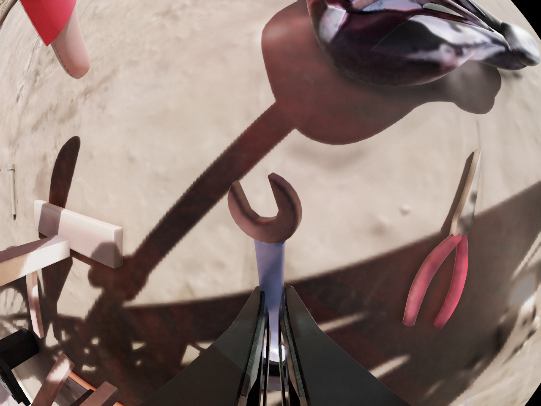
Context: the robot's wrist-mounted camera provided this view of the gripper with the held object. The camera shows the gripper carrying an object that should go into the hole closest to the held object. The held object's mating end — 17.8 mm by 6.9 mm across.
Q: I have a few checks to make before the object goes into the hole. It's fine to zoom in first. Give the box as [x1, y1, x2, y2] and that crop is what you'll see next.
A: [210, 290, 320, 400]
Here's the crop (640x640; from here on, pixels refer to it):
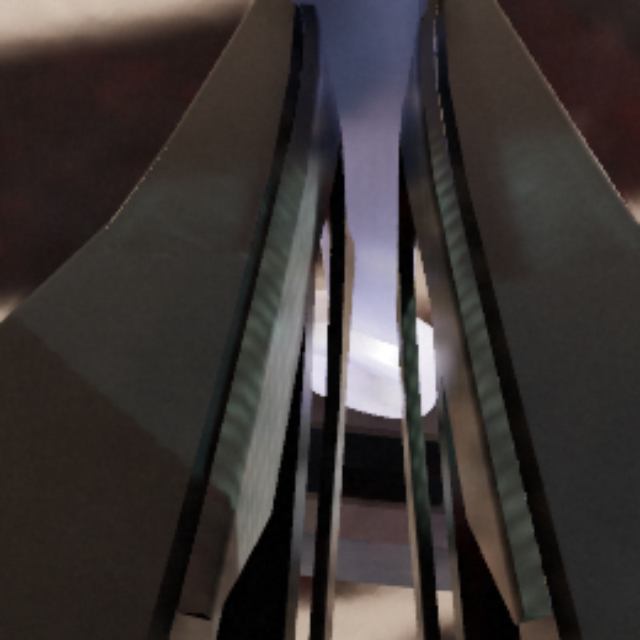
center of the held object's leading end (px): (366, 384)
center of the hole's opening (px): (367, 466)
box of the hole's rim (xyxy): [279, 425, 453, 507]
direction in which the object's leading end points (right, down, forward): [0.03, 0.83, 0.55]
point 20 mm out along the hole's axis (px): (365, 414)
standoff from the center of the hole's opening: 17.6 mm
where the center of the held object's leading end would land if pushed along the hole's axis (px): (367, 433)
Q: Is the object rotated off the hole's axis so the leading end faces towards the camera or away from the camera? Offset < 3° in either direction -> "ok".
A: ok
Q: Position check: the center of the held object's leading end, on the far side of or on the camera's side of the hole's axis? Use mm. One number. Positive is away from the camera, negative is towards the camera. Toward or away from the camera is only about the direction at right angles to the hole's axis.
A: +4.5
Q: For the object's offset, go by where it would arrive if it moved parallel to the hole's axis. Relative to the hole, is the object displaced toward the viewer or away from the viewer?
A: Away from the viewer
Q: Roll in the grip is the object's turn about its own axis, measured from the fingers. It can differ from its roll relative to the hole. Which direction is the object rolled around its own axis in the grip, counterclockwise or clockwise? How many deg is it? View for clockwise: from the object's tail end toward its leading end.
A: clockwise, 21°
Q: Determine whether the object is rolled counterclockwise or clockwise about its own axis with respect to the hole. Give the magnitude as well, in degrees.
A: clockwise, 13°
